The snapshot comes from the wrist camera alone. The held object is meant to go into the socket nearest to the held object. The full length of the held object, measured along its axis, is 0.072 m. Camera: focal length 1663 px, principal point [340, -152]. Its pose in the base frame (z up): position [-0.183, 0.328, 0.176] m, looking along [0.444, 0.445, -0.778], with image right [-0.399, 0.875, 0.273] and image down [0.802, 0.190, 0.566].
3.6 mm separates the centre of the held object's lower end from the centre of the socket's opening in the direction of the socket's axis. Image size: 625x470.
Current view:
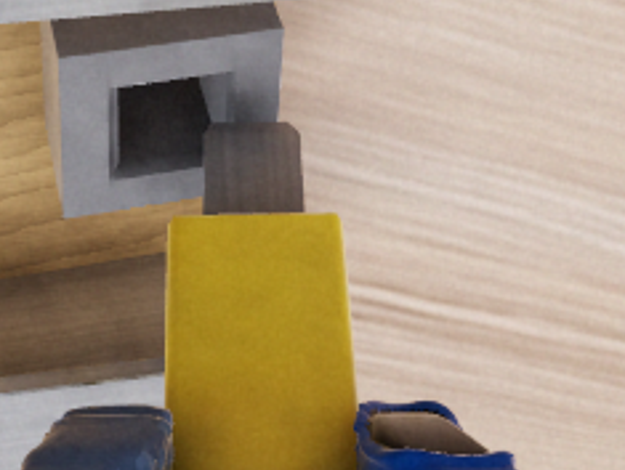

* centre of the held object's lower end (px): [250, 148]
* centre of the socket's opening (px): [172, 126]
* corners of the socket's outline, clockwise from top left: [112, 90], [232, 74], [228, 159], [113, 177]
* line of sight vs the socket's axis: 46°
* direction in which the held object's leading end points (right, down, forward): [-0.07, -0.59, 0.80]
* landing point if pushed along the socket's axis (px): [243, 128]

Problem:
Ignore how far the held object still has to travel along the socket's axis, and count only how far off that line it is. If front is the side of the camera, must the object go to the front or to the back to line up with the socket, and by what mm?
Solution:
To the front, 4.3 mm.

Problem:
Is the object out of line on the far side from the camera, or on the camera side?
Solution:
On the far side from the camera, 4.3 mm.

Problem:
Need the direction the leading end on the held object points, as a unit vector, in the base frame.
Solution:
[-0.09, 0.19, -0.98]

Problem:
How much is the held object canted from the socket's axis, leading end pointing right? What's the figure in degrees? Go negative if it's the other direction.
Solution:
12

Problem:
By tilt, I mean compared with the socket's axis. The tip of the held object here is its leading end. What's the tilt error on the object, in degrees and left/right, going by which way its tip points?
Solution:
12° right

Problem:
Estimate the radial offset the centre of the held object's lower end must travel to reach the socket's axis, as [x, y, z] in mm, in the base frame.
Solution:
[1.2, -9.5, 0.0]

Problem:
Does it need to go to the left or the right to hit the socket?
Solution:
left
